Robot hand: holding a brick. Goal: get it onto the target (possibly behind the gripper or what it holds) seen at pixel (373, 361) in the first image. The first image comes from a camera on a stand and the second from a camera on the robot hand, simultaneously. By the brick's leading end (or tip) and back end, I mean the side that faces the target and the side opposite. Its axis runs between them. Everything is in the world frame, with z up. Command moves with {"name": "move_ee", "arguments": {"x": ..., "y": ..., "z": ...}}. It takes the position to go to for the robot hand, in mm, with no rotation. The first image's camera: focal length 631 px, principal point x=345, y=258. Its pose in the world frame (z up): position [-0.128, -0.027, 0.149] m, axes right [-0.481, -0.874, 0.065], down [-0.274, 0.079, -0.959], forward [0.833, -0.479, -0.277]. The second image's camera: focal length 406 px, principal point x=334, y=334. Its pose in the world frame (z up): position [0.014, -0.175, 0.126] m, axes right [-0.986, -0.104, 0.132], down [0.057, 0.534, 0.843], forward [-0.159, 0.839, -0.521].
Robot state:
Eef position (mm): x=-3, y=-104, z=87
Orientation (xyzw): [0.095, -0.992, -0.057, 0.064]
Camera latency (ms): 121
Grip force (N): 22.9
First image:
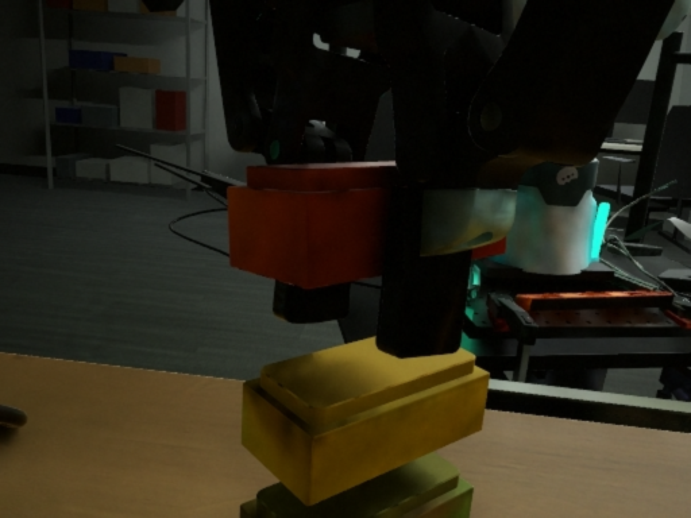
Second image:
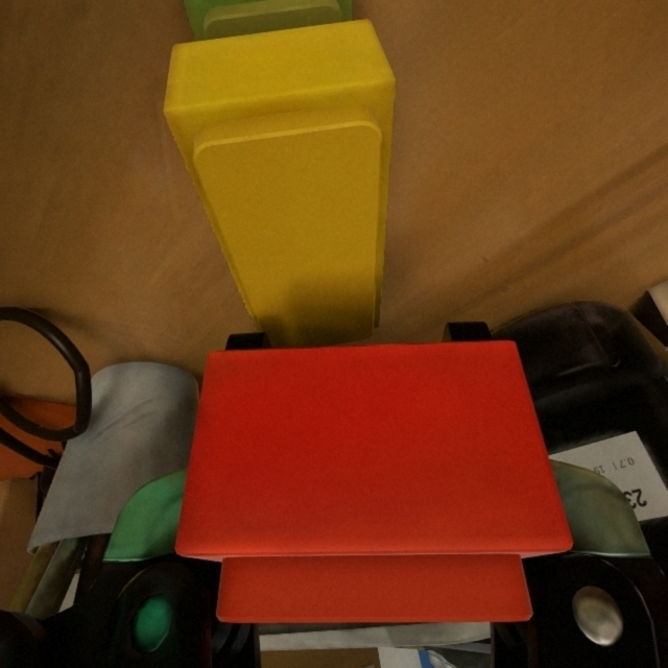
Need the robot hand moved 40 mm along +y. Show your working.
Now at x=-3, y=-104, z=87
Move by x=0, y=40, z=0
x: -3 + 0 = -3
y: -104 + 40 = -64
z: 87 + 0 = 87
So: {"name": "move_ee", "arguments": {"x": -3, "y": -64, "z": 87}}
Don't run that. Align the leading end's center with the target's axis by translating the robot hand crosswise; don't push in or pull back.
{"name": "move_ee", "arguments": {"x": 3, "y": -110, "z": 87}}
